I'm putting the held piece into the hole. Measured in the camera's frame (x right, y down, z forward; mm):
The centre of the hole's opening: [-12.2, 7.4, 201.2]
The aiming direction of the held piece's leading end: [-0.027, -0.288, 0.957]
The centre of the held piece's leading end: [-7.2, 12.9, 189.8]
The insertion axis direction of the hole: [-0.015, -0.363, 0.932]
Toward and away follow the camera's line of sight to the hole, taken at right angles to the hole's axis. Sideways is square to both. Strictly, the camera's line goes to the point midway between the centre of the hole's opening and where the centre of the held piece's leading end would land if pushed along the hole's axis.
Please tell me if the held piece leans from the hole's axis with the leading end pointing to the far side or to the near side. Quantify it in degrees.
4.5° to the far side
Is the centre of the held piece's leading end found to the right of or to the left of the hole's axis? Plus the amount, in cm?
0.5 cm right
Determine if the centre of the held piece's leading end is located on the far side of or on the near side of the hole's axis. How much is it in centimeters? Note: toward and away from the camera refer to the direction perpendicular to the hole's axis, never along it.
0.1 cm to the far side
